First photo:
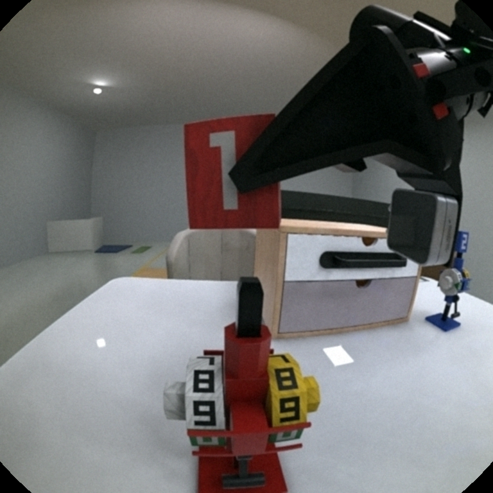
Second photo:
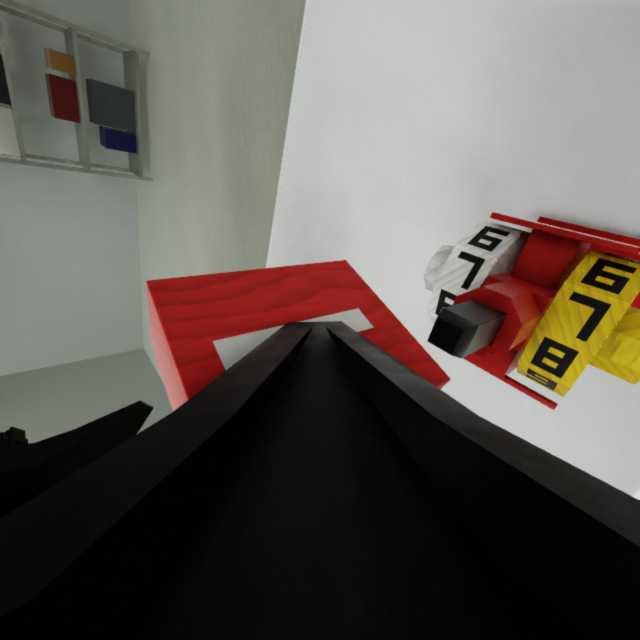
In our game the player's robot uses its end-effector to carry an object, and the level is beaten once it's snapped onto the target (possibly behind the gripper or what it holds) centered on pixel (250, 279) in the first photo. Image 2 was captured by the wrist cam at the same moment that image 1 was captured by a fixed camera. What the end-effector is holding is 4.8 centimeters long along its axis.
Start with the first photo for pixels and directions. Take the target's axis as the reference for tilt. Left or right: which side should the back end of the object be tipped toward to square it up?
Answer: Right

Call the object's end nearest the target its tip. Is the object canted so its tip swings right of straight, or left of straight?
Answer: Right

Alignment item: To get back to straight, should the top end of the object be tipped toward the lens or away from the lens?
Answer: The top end should be tipped 6° away from the lens.

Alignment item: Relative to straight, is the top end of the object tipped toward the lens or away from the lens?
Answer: The top end is tipped 6° toward the lens.

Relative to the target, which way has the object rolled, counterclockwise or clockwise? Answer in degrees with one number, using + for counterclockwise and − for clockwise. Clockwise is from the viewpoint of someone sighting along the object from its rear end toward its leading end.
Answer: -13

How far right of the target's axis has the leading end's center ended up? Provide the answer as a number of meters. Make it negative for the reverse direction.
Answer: -0.007
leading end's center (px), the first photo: (237, 225)
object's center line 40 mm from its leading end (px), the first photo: (233, 139)
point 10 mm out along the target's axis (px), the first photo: (251, 259)
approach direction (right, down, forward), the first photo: [-0.04, 0.98, 0.17]
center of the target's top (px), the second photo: (444, 335)
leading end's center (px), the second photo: (374, 336)
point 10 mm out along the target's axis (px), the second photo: (427, 342)
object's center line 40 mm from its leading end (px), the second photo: (222, 383)
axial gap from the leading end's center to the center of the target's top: 0.026 m
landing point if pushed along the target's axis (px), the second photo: (425, 321)
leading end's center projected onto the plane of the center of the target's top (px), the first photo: (235, 278)

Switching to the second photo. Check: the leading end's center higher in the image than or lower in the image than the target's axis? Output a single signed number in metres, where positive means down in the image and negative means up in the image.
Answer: -0.006

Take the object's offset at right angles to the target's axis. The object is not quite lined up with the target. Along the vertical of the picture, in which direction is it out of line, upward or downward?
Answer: Upward

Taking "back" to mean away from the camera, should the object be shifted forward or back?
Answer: forward

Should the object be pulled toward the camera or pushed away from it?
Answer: pulled
